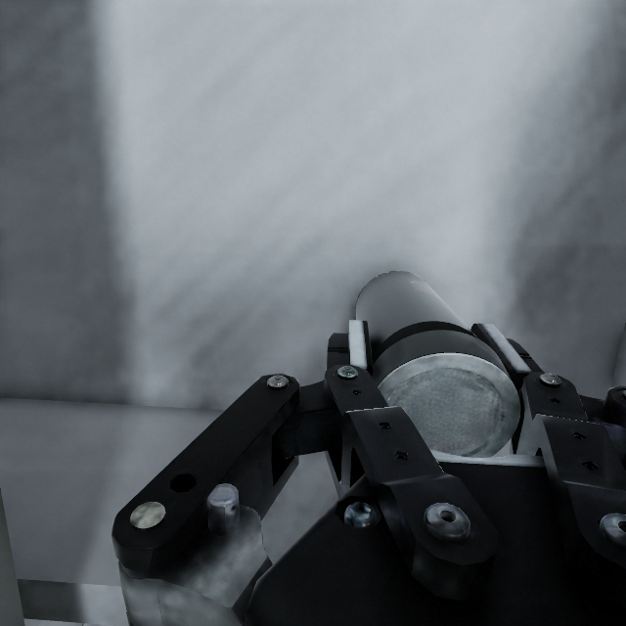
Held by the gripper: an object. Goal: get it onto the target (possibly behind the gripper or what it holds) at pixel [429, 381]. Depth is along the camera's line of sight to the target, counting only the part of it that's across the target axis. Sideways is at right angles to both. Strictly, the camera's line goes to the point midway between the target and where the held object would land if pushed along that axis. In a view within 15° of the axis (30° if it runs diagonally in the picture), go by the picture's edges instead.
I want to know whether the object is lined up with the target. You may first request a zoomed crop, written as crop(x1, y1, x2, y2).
crop(320, 240, 580, 500)
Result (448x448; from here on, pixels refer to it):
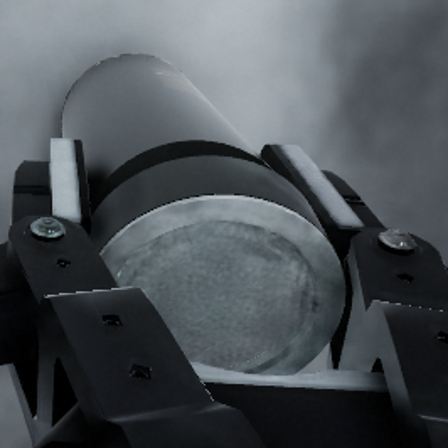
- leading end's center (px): (197, 258)
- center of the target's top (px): (188, 243)
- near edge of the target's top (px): (145, 149)
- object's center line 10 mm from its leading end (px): (208, 295)
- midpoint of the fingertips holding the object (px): (166, 179)
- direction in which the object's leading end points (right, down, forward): [0.07, -0.44, 0.89]
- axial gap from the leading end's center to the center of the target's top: 10.8 mm
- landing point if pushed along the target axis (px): (186, 233)
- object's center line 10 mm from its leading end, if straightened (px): (210, 285)
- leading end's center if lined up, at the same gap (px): (200, 269)
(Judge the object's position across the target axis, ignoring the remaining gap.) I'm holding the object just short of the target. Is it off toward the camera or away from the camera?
It's off toward the camera.
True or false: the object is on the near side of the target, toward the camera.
True
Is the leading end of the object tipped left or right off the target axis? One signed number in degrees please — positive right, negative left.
6
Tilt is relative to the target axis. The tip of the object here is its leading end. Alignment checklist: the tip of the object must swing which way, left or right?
left
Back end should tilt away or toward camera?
toward
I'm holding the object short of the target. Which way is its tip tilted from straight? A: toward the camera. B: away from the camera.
A
